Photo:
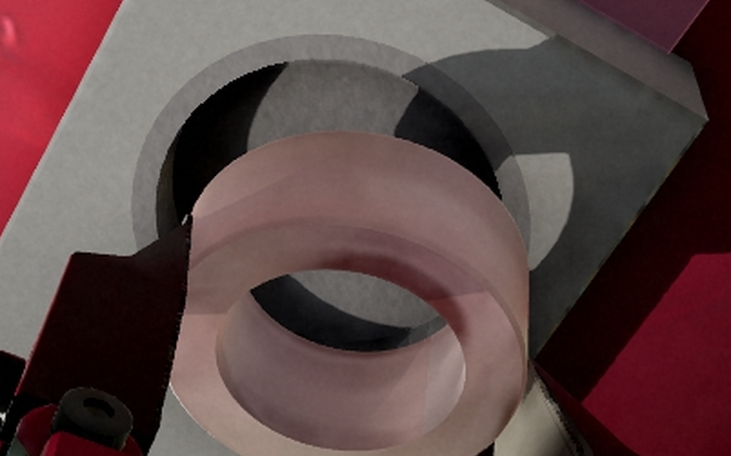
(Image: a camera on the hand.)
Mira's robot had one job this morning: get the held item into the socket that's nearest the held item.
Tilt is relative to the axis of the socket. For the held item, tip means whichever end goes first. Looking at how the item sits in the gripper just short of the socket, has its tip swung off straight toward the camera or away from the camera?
Its tip has swung 13.7° toward the camera.
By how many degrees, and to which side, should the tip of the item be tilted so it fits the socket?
3.4° to the right
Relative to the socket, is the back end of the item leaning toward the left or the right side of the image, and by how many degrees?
Toward the right side, 3.4 degrees
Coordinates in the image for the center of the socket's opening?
[327, 225]
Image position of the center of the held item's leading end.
[354, 267]
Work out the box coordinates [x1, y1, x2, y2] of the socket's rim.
[156, 59, 504, 378]
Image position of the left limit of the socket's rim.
[158, 179]
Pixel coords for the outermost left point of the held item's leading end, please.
[186, 228]
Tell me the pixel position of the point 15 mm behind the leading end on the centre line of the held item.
[340, 354]
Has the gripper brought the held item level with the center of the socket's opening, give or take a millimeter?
No
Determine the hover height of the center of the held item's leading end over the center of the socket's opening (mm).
11.2 mm
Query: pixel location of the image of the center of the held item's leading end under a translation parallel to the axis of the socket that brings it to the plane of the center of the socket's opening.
[364, 228]
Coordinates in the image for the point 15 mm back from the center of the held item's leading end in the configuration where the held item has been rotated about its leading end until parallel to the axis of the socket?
[339, 328]
